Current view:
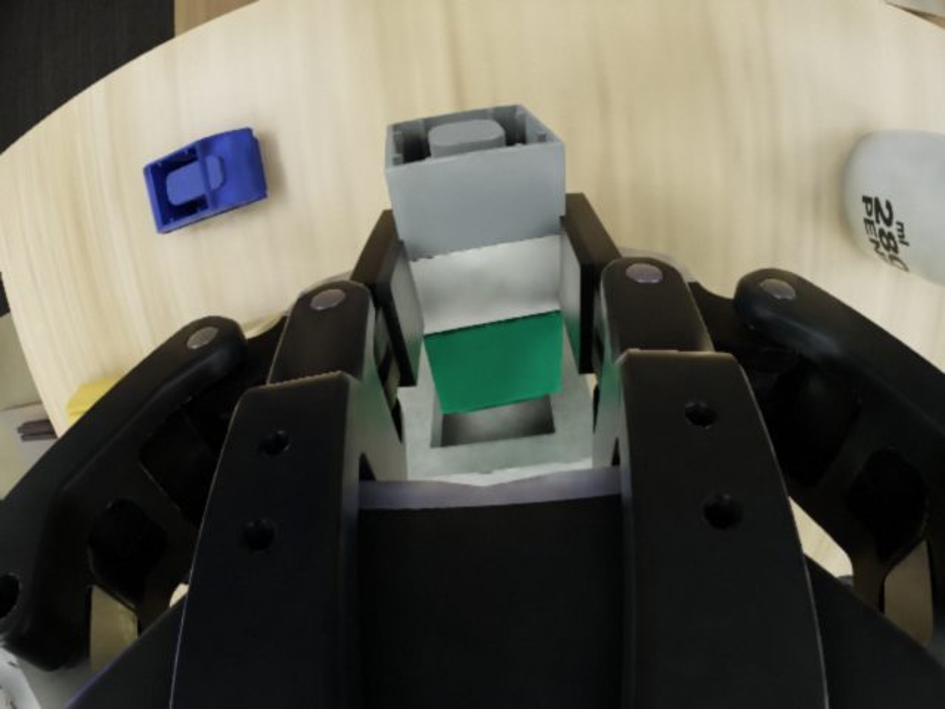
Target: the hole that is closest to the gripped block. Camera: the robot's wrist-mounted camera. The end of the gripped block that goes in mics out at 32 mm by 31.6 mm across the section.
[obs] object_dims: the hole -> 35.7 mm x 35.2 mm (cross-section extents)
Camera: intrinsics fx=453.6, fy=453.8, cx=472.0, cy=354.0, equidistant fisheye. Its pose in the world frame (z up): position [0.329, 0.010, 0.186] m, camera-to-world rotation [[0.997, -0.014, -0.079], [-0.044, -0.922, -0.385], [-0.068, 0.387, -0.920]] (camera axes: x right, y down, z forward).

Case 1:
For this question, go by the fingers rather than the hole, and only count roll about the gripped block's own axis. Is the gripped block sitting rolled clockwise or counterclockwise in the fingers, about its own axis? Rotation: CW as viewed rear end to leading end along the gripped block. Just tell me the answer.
counterclockwise
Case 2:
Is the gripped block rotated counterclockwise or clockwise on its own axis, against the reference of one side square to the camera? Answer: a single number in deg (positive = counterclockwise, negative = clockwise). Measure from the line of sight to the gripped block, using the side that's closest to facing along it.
6
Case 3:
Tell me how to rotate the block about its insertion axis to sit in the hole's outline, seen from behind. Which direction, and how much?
Clockwise, 9 degrees
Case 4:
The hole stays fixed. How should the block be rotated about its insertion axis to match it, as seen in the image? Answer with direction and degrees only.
clockwise 9 degrees
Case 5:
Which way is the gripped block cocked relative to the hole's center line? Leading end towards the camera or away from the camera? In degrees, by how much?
1° away
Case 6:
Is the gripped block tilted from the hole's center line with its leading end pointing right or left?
left
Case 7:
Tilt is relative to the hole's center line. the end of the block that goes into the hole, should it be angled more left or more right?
right
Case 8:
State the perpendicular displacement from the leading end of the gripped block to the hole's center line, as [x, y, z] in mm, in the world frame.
[-1.9, -0.9, 1.6]
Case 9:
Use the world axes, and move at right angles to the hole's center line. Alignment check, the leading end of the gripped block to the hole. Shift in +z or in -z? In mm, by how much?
1.6 mm +z
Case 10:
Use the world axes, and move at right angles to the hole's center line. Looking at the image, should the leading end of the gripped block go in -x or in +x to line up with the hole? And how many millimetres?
1.9 mm -x
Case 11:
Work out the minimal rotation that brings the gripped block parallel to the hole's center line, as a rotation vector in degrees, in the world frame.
[0, -2, 5]
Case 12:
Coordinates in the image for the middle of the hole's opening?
(490,392)
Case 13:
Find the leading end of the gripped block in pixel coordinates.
(493,372)
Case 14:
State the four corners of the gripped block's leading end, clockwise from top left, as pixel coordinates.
(442,349), (526,334), (550,397), (453,416)
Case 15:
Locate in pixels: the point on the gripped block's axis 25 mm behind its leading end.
(485,305)
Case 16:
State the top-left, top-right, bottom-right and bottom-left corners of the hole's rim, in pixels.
(436,359), (542,343), (557,432), (430,448)
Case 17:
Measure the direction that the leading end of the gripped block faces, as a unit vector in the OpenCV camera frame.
[0.11, 0.71, 0.70]
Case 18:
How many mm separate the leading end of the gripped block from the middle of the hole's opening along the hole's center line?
6.9 mm
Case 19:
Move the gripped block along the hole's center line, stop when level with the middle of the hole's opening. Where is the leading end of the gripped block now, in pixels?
(496,387)
